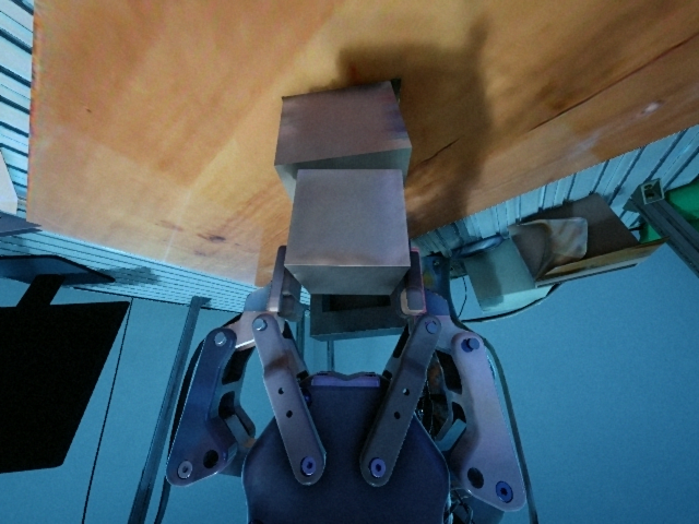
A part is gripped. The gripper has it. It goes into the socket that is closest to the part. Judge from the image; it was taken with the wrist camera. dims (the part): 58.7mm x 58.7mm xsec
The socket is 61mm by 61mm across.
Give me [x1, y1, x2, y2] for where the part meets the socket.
[280, 180, 480, 380]
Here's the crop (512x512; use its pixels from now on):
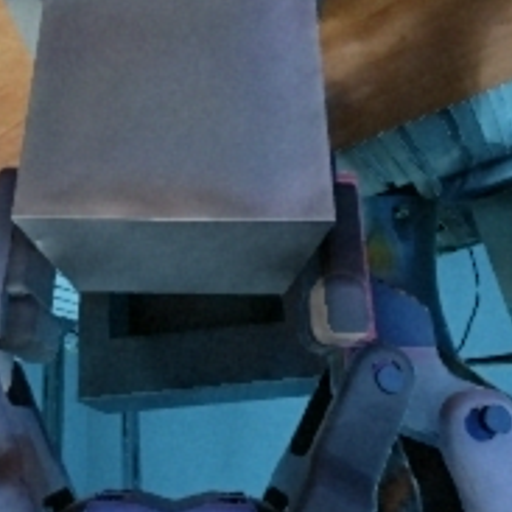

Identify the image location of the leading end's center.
(181, 197)

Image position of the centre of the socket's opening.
(189, 248)

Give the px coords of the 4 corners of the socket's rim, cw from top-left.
(107, 186), (260, 167), (285, 321), (108, 339)

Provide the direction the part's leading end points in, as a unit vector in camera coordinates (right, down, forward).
[0.02, 0.37, 0.93]

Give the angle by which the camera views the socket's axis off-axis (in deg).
23

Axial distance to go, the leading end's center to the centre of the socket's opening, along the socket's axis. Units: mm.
Unclear at this size: probably 36 to 57 mm. A closer look would help.

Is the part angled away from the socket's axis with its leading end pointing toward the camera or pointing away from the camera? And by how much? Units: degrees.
6° away

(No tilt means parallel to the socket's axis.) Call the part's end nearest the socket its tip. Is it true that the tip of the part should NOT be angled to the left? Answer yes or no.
yes

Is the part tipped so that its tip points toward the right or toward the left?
Its tip points toward the left.

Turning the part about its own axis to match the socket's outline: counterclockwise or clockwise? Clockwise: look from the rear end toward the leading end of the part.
Counterclockwise

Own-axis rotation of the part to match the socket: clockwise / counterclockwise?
Counterclockwise
